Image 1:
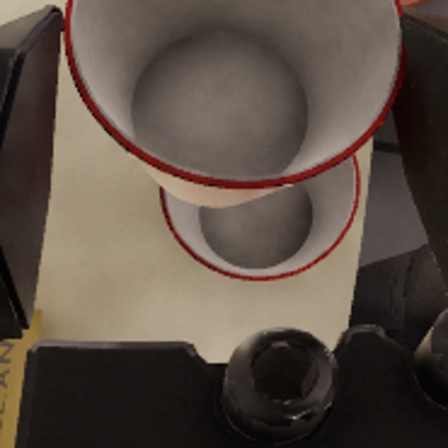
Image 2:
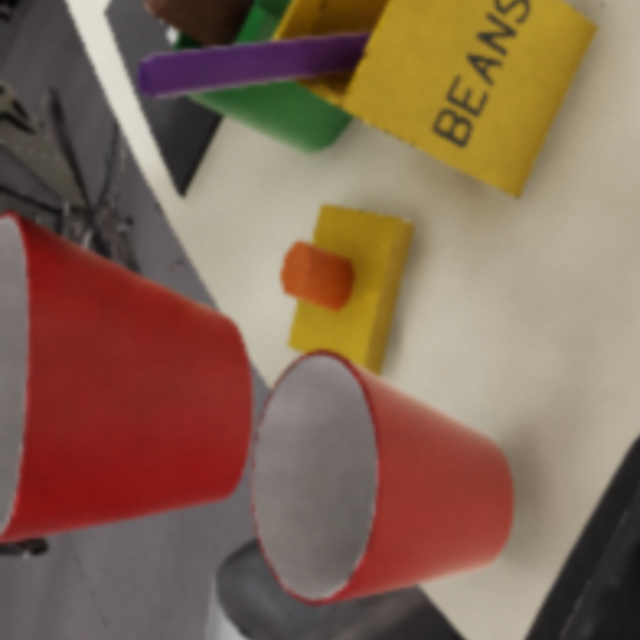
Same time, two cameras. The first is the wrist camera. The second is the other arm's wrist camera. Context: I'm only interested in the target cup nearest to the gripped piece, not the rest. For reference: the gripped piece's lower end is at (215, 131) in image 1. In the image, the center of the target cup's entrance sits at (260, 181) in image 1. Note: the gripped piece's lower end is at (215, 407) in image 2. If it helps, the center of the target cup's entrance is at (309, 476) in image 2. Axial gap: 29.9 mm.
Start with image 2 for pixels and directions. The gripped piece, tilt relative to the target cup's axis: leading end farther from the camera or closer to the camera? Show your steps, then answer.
Leading end at (215, 407)
30 mm back along its center line: (85, 390)
If it were straight, that would be at (89, 373)
The difference has a component of 2.8 px farther from the camera
At about 1.86 px/mm, that's 2.8 / 1.86 = 1.5 mm
Its rear end leans asin(1.5 / 30) = 3° that way, so its leading end points closer to the camera
Answer: closer
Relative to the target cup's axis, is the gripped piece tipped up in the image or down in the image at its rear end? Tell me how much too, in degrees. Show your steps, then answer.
Leading end at (215, 407)
30 mm back along its center line: (85, 390)
If it were straight, that would be at (89, 373)
The difference has a component of 17.1 px down in the image
At about 5.82 px/mm, that's 17.1 / 5.82 = 2.9 mm
Its rear end leans asin(2.9 / 30) = 6° that way, so its leading end points up in the image
Answer: down, 6°
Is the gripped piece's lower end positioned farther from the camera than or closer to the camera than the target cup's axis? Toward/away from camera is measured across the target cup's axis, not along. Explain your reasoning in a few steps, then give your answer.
Image 2: leading end at (215, 407), target cup at (309, 476)
Image 1: leading end at (215, 131), target cup at (260, 181)
Let g be the gap along the axis, d the offset away from image 2's camera, and s the offset downward in image 2
s ≈ -9.7 mm
In image 2 it looks 21.3 mm out along the axis: 0.83 g + 0.56 d + 0.01 s = 21.3
In image 1 it looks 10.0 mm out along the axis: 0.29 g - 0.87 d + 0.4 s = 10.0
Solving: g = 29.8 mm, d = -6.0 mm
Answer: closer
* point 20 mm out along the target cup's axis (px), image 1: (263, 156)
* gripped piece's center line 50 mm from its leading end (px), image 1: (239, 16)
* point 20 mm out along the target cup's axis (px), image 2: (236, 462)
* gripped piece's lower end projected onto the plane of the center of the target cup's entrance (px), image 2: (328, 432)
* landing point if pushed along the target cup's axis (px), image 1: (219, 172)
